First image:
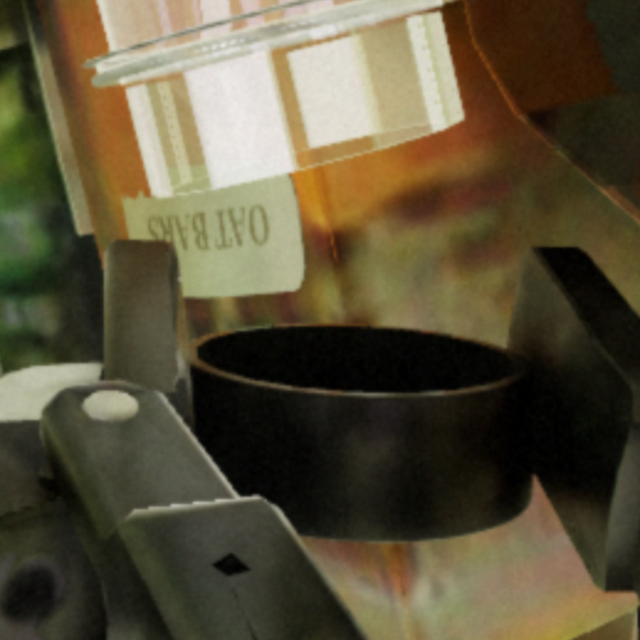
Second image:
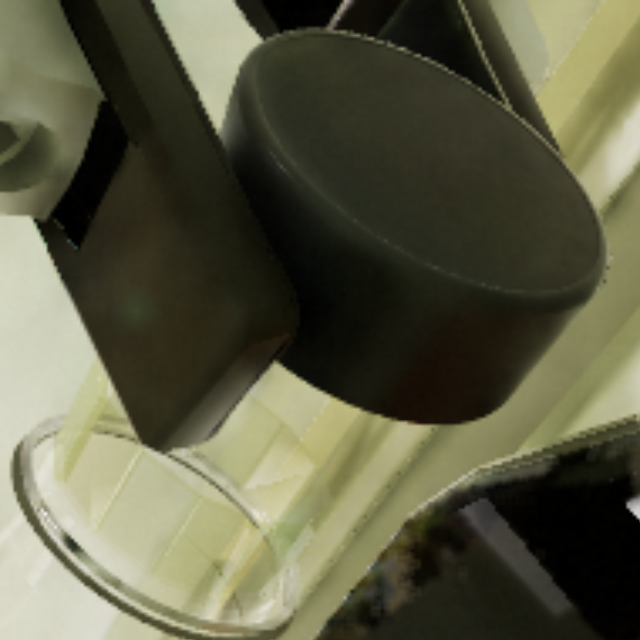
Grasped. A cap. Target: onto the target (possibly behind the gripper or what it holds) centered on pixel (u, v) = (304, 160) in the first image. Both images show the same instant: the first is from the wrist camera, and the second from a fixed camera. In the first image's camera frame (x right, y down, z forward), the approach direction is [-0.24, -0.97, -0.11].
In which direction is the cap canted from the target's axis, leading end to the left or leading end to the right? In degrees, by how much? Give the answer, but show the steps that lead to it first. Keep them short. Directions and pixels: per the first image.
Leading end at x=353, y=353
10 mm back along its center line: x=351, y=440
If it were straight, that would be at x=373, y=439
The difference has a component of 21.7 px to the left
At about 9.09 px/mm, that's 21.7 / 9.09 = 2.4 mm
Its back end leans asin(2.4 / 10) = 14° that way, so its leading end points to the right
=> 14° right
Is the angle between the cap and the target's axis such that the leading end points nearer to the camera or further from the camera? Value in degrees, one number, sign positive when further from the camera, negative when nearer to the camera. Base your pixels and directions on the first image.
-2
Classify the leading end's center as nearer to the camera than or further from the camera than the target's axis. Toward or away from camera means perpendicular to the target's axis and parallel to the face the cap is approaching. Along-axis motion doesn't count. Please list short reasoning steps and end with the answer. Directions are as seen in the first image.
The first image: leading end at x=353, y=353, target at x=304, y=160
The second image: leading end at x=360, y=295, target at x=220, y=434
Let g be the gap along the axis, d the offset away from the first image's camera, and s the offset to the right in the first image
s ≈ 0.6 mm
In the first image it looks 22.0 mm out along the axis: 1.0 g - 0.06 d = 22.0
In the second image it looks 4.8 mm across the axis (right is positive): 0.89 d + 0.45 s = 4.8
Solving: g = 22.3 mm, d = 5.1 mm
=> Further
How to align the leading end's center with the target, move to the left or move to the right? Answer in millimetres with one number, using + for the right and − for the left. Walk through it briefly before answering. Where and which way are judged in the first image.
Leading end at x=353, y=353, target at x=304, y=160
Gap along the axis ≈ 22.3 mm
Pushed straight on, it lands at x=309, y=156
Its miss has a component of 5.8 px to the right
Scale that way ≈ 9.47 px/mm
Offset = 5.8 / 9.47 = 0.6 mm
=> -0.6
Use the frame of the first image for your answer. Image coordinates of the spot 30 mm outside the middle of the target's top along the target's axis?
x=365, y=432
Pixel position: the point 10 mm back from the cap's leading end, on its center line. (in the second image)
x=408, y=208
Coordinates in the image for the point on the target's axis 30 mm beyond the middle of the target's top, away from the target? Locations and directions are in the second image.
x=368, y=194
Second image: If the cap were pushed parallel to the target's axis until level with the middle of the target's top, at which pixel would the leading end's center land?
x=250, y=463
